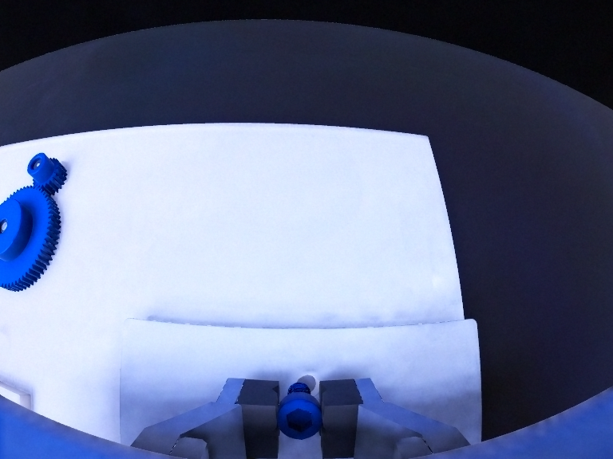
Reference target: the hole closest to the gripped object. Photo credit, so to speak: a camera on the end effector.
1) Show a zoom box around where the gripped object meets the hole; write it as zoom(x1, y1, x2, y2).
zoom(250, 330, 350, 430)
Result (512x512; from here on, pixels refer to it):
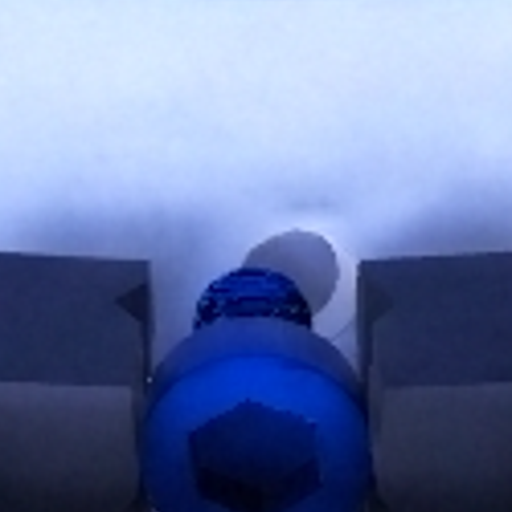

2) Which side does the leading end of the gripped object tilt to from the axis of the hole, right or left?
Right

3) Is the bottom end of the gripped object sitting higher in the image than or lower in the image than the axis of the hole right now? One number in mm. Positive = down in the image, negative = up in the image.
1.7

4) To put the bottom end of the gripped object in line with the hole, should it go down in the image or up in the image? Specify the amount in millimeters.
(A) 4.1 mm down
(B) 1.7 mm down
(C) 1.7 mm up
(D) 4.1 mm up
C

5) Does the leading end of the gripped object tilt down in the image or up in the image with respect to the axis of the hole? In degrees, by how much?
Up, 9 degrees

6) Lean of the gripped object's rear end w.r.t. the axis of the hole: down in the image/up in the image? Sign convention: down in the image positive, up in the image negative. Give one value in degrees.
9
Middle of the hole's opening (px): x=298, y=289
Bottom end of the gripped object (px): x=252, y=318
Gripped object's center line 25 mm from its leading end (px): x=255, y=442
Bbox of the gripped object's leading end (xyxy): [194, 264, 311, 371]
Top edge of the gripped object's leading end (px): x=252, y=264
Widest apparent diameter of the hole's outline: 124 px
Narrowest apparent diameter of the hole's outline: 116 px
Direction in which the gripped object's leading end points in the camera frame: [-0.03, 0.24, 0.97]

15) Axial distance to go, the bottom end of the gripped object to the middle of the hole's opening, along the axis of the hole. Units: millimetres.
Can't tell exactly when looking along the axis: probably 0 to 10 mm. A side view would settle it.
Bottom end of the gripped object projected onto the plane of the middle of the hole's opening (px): x=249, y=312
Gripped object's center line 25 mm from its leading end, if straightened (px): x=280, y=373
